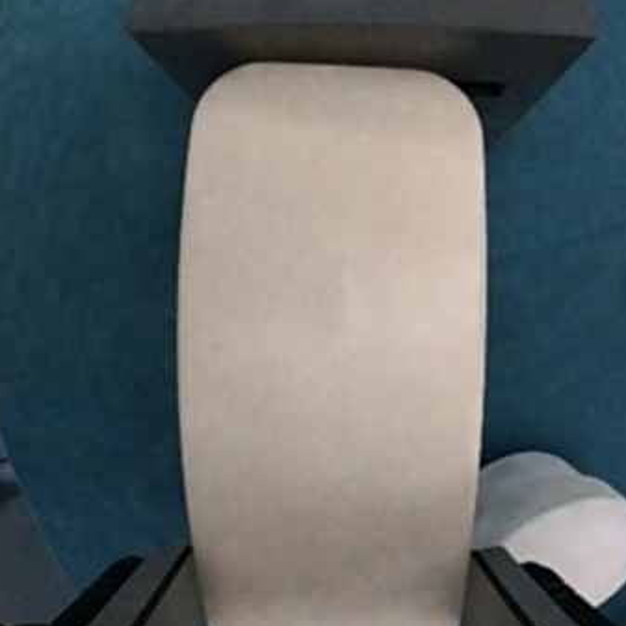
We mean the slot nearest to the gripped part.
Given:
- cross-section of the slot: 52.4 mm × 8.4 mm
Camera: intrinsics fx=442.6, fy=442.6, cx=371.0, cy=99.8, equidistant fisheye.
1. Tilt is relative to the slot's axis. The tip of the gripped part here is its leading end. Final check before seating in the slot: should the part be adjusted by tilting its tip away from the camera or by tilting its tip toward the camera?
It should be adjusted by tilting its tip 2° away from the camera.
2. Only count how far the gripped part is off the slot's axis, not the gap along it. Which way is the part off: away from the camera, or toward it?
toward
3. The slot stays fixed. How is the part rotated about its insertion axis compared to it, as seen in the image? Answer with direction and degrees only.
clockwise 5 degrees
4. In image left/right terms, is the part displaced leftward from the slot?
Yes
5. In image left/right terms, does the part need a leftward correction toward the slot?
No
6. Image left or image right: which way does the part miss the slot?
Image left
